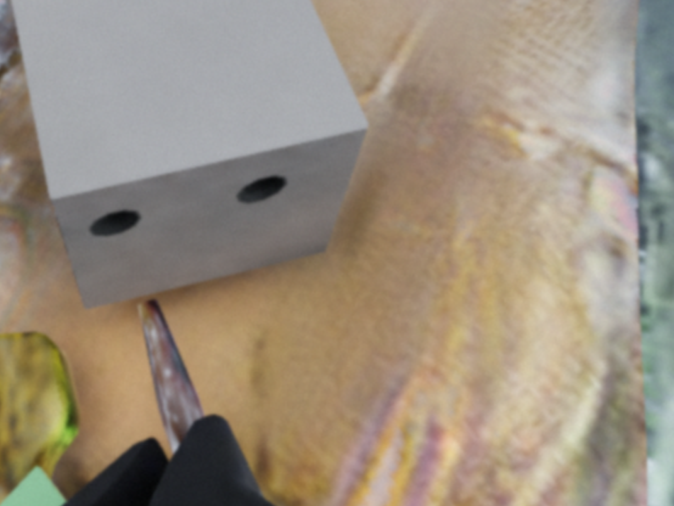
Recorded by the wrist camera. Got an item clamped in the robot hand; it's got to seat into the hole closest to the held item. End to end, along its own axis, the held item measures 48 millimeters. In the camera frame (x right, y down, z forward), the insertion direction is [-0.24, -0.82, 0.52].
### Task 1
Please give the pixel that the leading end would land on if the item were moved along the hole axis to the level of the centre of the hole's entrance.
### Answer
(125, 214)
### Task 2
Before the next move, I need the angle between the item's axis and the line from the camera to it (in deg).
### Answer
71.4°
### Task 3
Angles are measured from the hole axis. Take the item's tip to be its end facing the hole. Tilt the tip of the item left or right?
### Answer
Right
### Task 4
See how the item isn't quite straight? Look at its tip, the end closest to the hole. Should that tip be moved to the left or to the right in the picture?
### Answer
Right
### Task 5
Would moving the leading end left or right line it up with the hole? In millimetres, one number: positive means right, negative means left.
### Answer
-1.8
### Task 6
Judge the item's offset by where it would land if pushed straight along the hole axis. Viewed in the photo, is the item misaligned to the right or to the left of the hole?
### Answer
Right
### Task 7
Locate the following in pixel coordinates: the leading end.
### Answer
(147, 301)
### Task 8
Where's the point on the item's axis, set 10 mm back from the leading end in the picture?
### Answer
(169, 372)
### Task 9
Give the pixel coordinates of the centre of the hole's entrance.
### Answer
(115, 223)
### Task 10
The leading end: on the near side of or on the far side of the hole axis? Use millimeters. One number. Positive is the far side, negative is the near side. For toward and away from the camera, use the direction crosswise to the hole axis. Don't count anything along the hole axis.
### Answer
-2.0
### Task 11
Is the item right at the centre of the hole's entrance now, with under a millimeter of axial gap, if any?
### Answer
no
